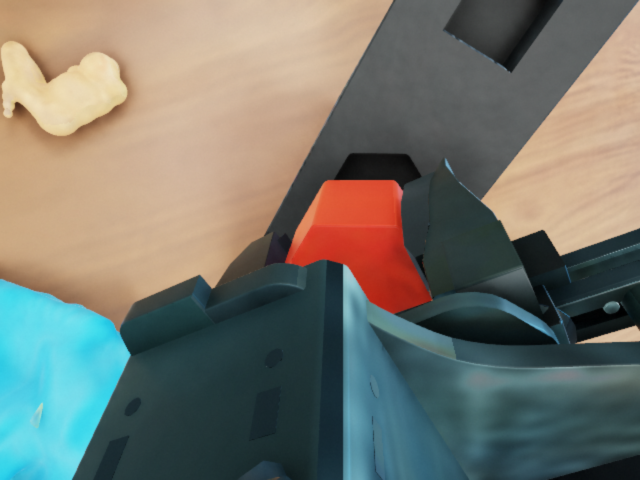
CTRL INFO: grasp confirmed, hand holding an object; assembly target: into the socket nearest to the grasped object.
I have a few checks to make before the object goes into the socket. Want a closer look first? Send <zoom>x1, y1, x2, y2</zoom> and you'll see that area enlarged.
<zoom>250, 80, 530, 360</zoom>
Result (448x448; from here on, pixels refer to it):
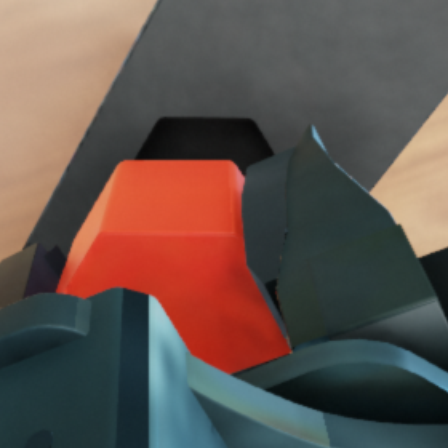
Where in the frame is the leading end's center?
x=178, y=245
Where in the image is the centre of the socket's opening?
x=205, y=191
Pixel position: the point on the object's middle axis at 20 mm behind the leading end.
x=173, y=307
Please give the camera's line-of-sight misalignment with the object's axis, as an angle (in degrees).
26.5°
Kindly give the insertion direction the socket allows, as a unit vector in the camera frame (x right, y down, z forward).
[0.17, -0.44, 0.88]
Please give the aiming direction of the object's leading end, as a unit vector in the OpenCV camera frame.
[0.11, -0.46, 0.88]
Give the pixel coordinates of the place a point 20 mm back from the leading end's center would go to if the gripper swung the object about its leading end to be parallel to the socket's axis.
x=164, y=306
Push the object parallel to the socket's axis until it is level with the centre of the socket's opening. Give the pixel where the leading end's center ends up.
x=193, y=176
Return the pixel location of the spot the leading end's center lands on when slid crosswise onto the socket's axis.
x=193, y=262
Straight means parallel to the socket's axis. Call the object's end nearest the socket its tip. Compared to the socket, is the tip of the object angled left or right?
Left.
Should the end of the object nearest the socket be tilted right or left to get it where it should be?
right
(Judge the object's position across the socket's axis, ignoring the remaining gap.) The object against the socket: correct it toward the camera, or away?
away
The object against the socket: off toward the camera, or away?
toward the camera
